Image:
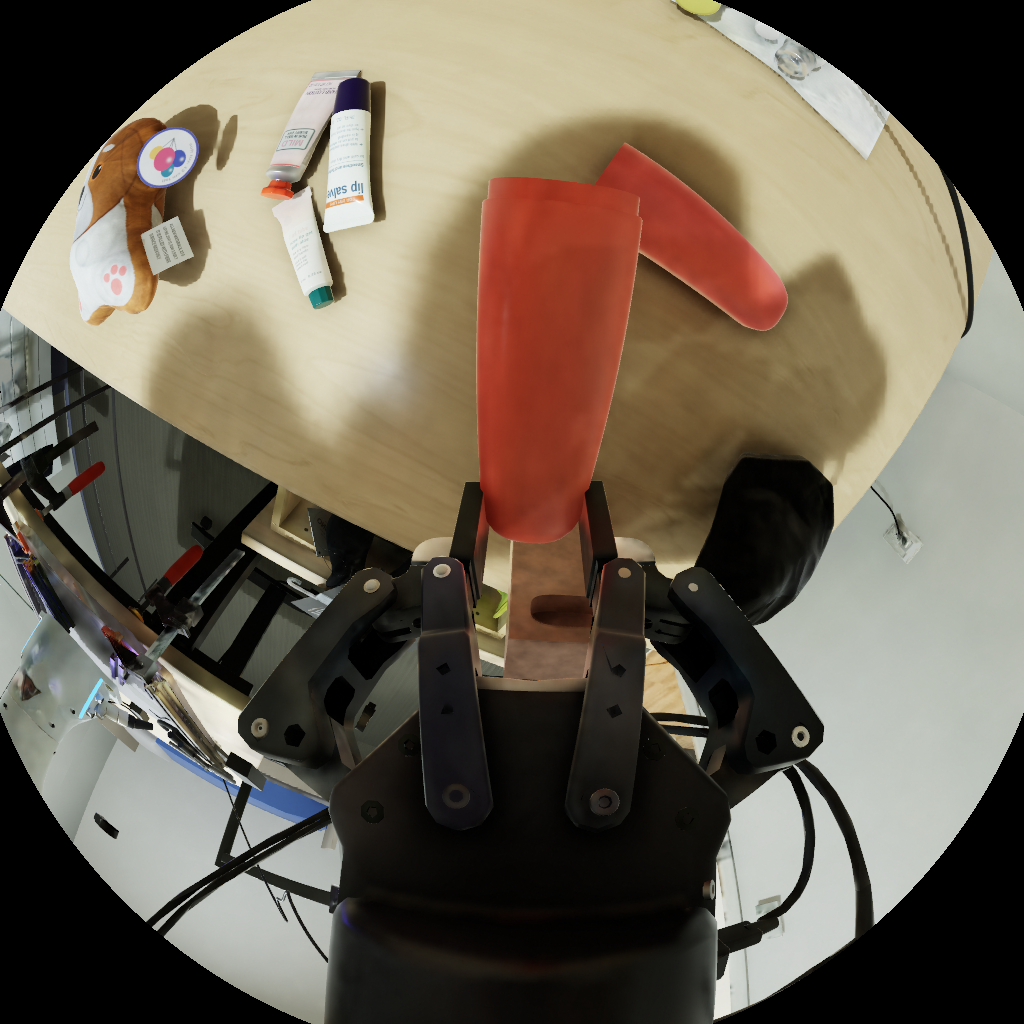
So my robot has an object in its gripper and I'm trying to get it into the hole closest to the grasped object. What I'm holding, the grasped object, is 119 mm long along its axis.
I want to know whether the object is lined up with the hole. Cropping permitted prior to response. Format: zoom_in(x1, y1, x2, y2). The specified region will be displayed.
zoom_in(130, 230, 670, 770)
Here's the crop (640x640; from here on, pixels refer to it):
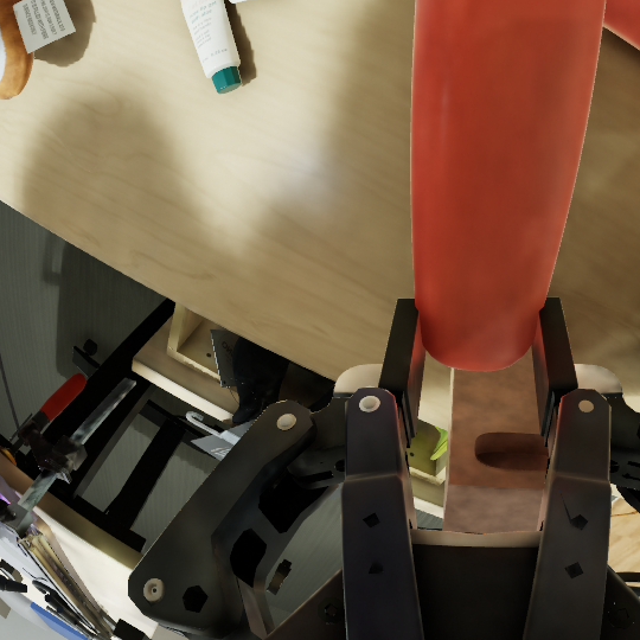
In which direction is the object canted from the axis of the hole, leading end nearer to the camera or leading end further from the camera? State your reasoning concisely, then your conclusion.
If it were straight, the object would be seen about 54° from end-on
It's seen about 50° from end-on
Its tail end leans 54 - 50 = 4° nearer to the camera, so its leading end points further from the camera
Answer: further
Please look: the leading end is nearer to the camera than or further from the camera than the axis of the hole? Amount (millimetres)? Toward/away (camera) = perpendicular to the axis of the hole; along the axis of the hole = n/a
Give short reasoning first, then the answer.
Leading end at [472, 363], hole at [524, 451]
Gap along the axis ≈ 27.9 mm
Pushed straight in, it lands at [463, 424]
Its miss has a component of 14.1 px further from the camera
Scale that way ≈ 2.0 px/mm
Offset = 14.1 / 2.0 = 7.0 mm
Answer: further, 7.0 mm
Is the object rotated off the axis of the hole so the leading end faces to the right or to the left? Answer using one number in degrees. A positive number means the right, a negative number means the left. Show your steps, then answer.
Leading end at [472, 363]
50 mm back along its center line: [489, 217]
If it were straight, that would be at [492, 213]
The difference has a component of 1.1 px to the left
At about 3.75 px/mm, that's 1.1 / 3.75 = 0.3 mm
Its tail end leans asin(0.3 / 50) = 0° that way
Answer: 0
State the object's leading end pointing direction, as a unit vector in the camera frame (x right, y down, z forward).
[-0.06, 0.80, 0.60]
